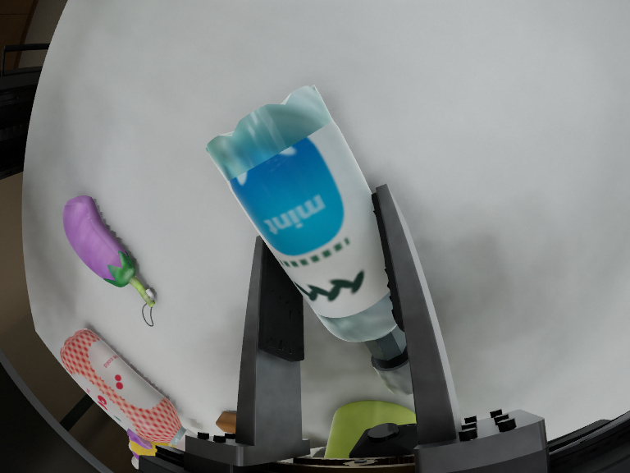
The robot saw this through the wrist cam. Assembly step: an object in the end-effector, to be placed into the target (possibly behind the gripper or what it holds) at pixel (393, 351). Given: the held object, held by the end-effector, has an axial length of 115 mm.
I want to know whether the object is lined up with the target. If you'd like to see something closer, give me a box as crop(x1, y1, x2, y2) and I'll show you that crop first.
crop(290, 220, 470, 400)
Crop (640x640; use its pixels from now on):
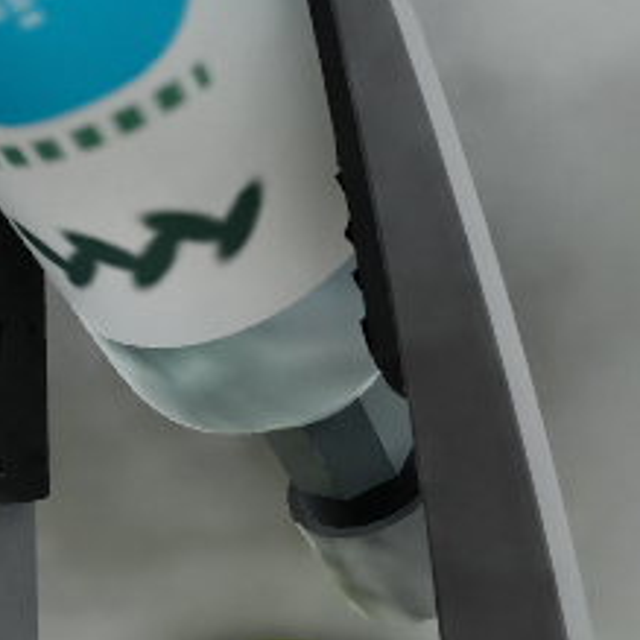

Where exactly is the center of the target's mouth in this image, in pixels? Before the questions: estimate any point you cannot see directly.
(368, 468)

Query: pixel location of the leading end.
(351, 442)

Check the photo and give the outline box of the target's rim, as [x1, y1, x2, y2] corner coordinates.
[299, 413, 440, 528]

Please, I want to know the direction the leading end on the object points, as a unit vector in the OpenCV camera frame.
[0.47, 0.80, 0.38]

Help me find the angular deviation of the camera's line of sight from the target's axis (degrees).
48°

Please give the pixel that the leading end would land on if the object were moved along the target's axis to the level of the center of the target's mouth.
(363, 463)

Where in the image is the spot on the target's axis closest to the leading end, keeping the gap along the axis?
(356, 447)

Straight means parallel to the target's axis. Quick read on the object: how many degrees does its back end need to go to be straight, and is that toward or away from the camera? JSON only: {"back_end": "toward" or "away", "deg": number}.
{"back_end": "away", "deg": 8}

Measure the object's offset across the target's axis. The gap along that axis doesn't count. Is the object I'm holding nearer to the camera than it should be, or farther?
It's farther than it should be.

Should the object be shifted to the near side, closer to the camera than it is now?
Yes

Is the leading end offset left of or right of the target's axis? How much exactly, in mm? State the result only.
Left, 0.2 mm

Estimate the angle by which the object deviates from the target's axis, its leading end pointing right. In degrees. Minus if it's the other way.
0

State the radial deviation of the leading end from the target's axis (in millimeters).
1.6 mm
